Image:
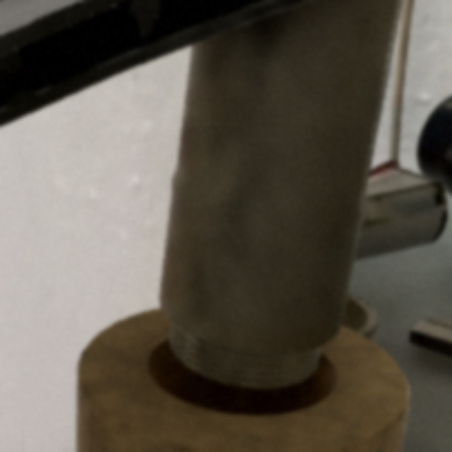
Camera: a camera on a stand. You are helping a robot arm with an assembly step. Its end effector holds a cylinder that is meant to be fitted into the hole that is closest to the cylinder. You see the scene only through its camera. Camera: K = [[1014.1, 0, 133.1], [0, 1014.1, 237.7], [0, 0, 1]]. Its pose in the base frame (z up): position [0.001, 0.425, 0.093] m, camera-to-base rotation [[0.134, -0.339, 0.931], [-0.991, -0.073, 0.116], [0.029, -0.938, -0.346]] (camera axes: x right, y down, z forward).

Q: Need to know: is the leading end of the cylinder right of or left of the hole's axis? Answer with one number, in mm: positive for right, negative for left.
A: 0

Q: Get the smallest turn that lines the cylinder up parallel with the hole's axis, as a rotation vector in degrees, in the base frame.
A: [-4, 1, 0]

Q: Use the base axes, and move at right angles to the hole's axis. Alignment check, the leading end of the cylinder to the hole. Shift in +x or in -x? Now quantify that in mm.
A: -x, 2 mm

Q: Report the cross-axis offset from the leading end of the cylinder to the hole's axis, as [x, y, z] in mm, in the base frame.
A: [-1.9, 0.0, 0.0]

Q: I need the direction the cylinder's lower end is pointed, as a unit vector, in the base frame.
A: [0.02, 0.07, -1.00]
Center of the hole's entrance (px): [241, 367]
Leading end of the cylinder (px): [242, 351]
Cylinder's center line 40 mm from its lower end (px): [292, 41]
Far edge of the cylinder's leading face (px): [245, 319]
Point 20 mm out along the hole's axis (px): [252, 218]
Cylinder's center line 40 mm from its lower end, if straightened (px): [265, 37]
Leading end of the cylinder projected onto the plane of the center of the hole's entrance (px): [242, 360]
